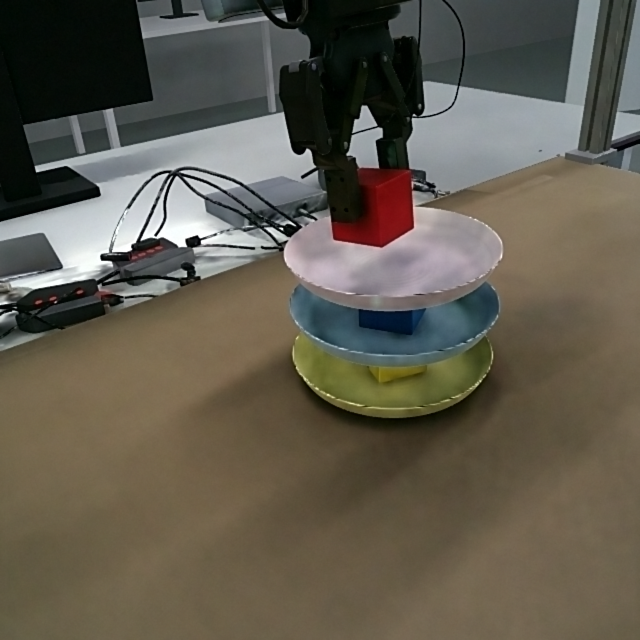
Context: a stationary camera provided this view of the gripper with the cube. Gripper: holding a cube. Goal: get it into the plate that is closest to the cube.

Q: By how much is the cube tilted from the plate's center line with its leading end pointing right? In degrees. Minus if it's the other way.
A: 4
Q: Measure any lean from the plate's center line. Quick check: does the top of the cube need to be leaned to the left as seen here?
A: No.
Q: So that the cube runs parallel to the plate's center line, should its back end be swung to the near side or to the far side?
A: Near side
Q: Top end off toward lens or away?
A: away
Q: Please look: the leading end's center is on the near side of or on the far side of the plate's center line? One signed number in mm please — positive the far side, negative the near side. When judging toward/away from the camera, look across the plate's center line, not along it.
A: -13.5
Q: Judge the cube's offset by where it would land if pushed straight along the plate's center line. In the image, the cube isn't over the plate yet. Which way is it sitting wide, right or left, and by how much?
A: Left, 13.9 mm
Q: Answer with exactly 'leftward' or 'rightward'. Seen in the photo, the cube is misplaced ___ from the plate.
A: leftward
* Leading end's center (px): (373, 235)
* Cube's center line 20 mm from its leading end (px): (371, 211)
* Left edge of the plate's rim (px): (286, 247)
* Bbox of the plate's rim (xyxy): [285, 208, 499, 295]
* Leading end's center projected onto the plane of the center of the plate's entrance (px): (374, 252)
